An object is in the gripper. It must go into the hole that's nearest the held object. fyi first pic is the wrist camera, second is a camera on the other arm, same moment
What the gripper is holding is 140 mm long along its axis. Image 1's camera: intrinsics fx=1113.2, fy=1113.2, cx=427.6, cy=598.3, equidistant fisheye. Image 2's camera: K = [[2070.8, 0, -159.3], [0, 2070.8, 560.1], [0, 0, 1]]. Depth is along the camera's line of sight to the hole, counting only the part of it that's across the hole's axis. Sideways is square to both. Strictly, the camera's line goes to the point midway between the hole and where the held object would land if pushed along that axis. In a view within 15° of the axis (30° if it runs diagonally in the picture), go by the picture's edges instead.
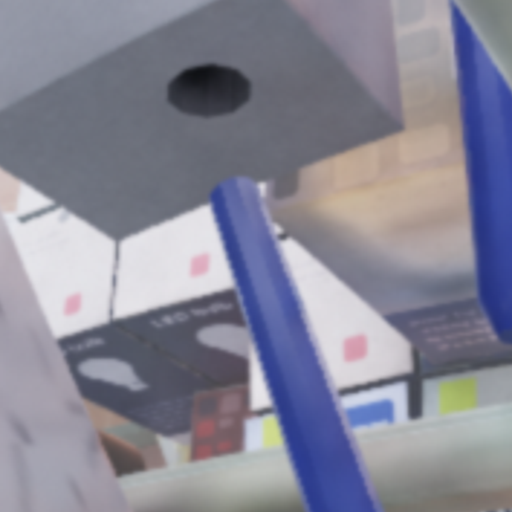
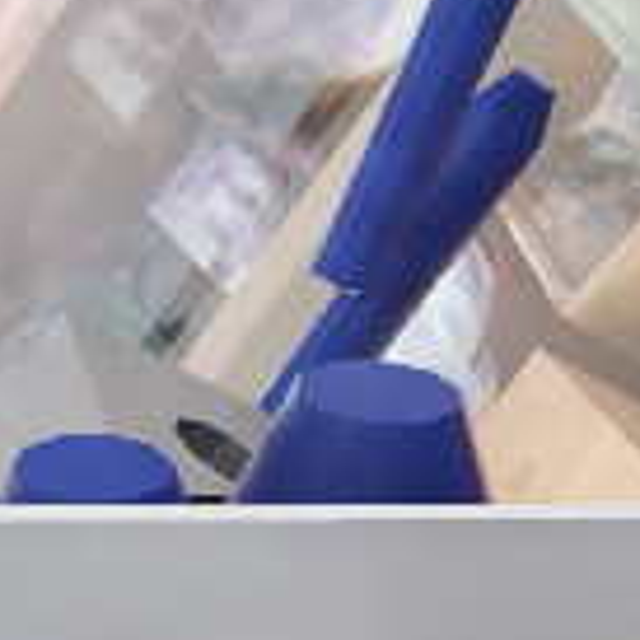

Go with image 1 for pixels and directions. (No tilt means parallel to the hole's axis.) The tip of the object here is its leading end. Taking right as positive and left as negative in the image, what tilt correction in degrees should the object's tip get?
12°
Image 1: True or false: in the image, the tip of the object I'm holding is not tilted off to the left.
False
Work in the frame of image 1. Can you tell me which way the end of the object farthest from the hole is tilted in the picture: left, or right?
Right
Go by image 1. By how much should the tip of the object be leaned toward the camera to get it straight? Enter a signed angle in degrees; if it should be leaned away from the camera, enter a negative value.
13°
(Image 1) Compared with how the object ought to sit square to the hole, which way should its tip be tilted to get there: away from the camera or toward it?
Toward it
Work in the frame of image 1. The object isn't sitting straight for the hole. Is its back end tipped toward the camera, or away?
Toward
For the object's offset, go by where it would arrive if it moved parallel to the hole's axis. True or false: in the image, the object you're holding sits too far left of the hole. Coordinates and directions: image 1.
False
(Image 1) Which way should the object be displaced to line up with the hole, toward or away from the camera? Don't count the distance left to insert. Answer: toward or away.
away
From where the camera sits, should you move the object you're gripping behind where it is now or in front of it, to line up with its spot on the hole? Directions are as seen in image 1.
Behind
